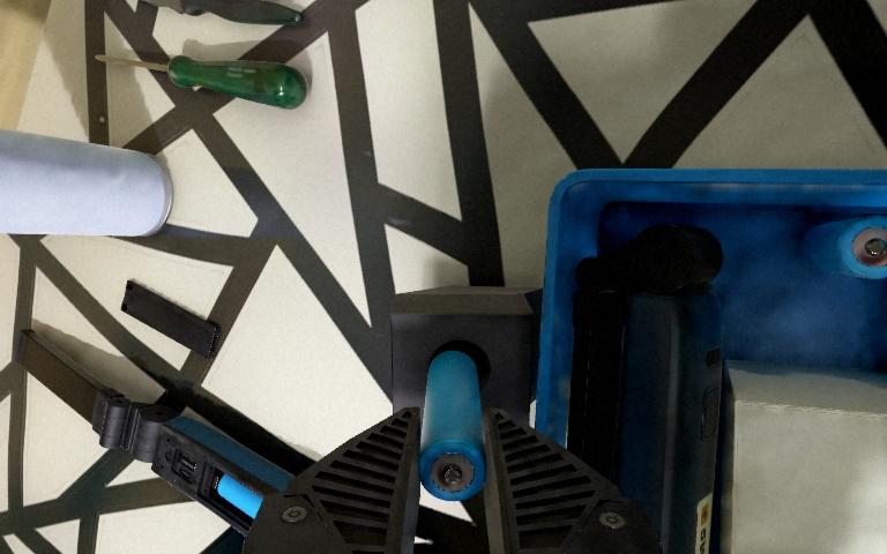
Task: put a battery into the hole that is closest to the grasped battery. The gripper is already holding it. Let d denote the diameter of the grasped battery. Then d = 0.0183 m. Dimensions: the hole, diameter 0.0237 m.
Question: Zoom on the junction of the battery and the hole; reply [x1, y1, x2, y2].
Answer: [340, 300, 530, 490]
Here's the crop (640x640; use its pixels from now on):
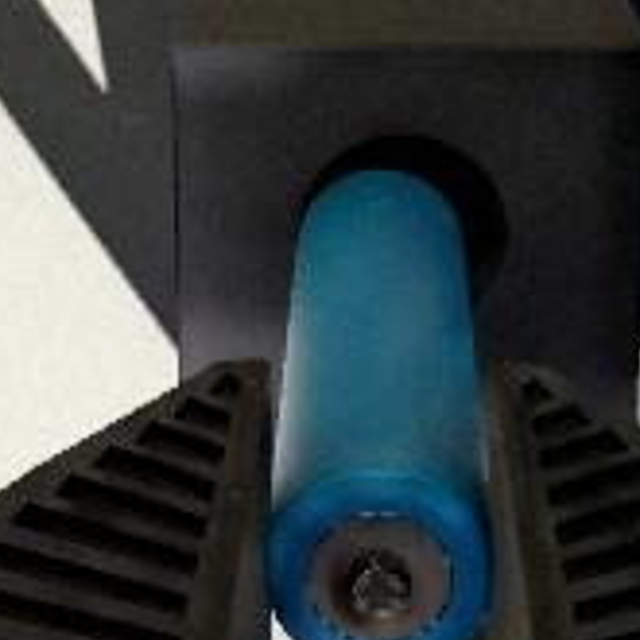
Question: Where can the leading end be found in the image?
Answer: (380, 244)
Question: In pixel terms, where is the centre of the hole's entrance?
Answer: (401, 235)
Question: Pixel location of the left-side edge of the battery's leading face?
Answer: (298, 248)
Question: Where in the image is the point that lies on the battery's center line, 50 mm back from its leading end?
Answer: (379, 472)
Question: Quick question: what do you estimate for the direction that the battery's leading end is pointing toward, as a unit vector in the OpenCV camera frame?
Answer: [0.02, -0.24, 0.97]
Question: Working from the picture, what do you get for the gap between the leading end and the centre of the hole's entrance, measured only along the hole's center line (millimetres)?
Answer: 1 mm
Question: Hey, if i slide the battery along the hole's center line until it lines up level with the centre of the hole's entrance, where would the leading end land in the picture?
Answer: (380, 240)
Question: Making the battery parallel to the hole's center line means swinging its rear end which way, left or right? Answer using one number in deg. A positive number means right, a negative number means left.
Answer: +1
